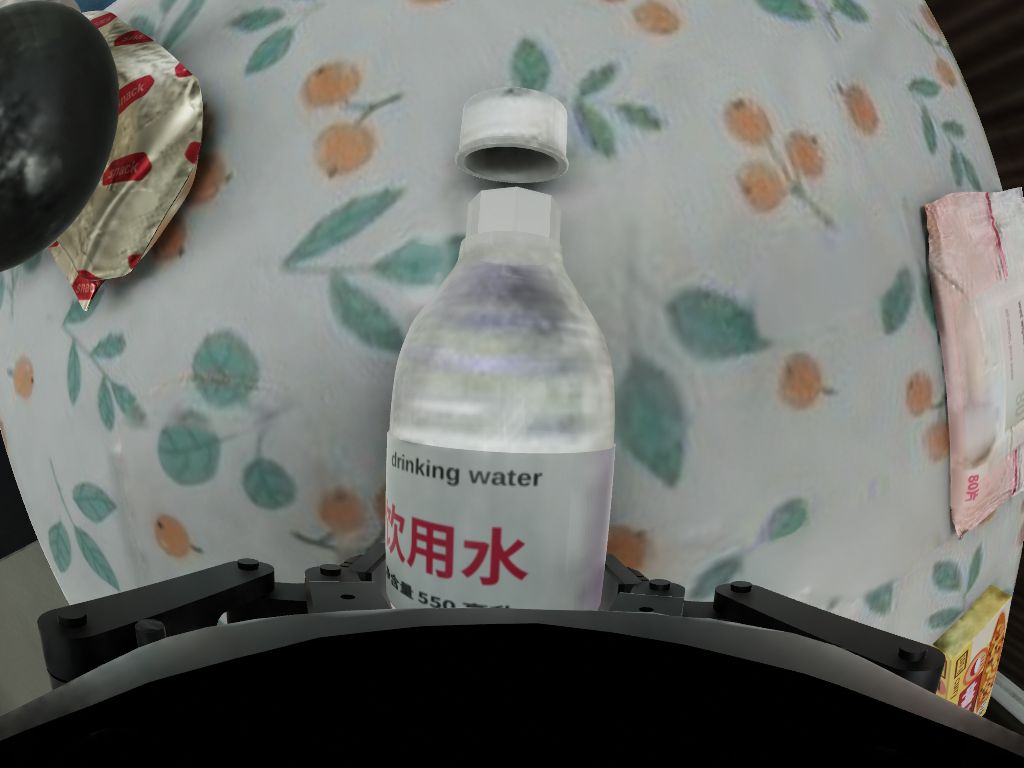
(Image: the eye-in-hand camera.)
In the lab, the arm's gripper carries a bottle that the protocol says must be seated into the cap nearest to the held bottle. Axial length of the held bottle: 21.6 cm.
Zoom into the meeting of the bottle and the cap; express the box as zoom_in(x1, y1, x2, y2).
zoom_in(300, 110, 800, 610)
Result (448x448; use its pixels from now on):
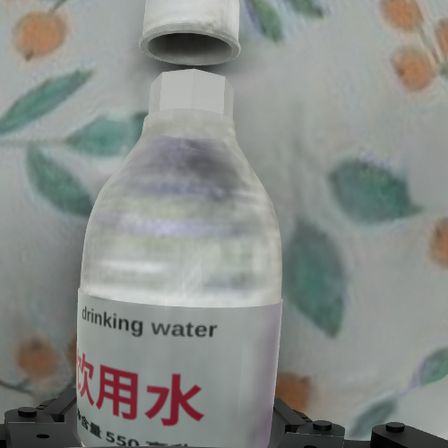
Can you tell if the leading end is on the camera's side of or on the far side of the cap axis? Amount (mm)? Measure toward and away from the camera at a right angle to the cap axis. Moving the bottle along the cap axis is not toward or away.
0.8 mm to the far side
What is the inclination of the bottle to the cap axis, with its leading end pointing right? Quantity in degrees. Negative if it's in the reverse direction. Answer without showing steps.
0
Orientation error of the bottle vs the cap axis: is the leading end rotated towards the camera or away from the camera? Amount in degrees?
6° away
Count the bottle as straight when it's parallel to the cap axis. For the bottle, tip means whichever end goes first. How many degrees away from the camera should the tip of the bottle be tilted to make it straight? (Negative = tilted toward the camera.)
-6°
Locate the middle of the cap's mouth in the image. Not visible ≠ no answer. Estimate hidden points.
(189, 49)
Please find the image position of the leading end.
(192, 85)
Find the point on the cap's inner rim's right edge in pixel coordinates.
(232, 52)
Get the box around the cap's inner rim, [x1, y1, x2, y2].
[147, 32, 232, 63]
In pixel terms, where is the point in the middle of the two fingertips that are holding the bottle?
(173, 424)
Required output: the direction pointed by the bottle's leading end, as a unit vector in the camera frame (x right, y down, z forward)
[0.05, -1.00, 0.01]
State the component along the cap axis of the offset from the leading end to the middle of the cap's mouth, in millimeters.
11.8
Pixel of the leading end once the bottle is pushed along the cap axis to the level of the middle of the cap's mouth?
(194, 50)
